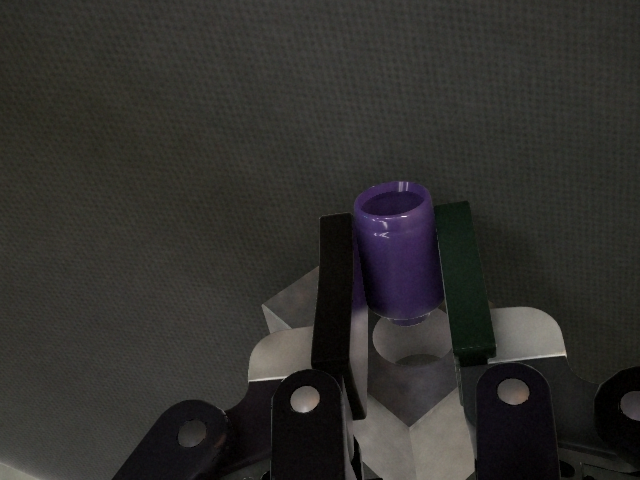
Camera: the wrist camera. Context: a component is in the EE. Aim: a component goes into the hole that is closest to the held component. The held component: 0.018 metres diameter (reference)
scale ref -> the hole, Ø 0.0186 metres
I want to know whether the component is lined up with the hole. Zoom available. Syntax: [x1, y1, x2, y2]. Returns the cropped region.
[290, 140, 560, 410]
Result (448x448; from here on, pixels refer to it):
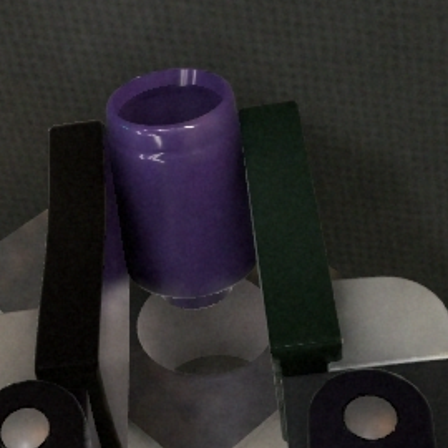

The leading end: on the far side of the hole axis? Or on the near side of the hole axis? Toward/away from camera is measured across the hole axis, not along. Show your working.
Leading end at [196, 288], hole at [205, 321]
Gap along the axis ≈ 3.7 mm
Pushed straight in, it lands at [199, 307]
Its miss has a component of 15.4 px to the far side
Scale that way ≈ 5.5 px/mm
Offset = 15.4 / 5.5 = 2.8 mm
So: Far side

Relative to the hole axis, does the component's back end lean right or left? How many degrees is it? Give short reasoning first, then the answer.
Leading end at [196, 288]
20 mm back along its center line: [178, 163]
If it were straight, that would be at [181, 177]
The difference has a component of 1.5 px left
At about 8.05 px/mm, that's 1.5 / 8.05 = 0.2 mm
Its back end leans asin(0.2 / 20) = 1° that way, so its leading end points right
So: Left, 1 degree

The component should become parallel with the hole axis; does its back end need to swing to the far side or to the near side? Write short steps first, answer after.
If it were straight, the component would be seen about 44° from end-on
It's seen about 52° from end-on
Its back end leans 52 - 44 = 8° to the far side, so its leading end points to the near side
So: Near side
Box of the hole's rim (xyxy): [136, 272, 275, 376]
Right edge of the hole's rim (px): [275, 313]
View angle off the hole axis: 42 degrees
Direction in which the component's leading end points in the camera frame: [0.18, 0.84, 0.51]
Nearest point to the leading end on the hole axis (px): [203, 303]
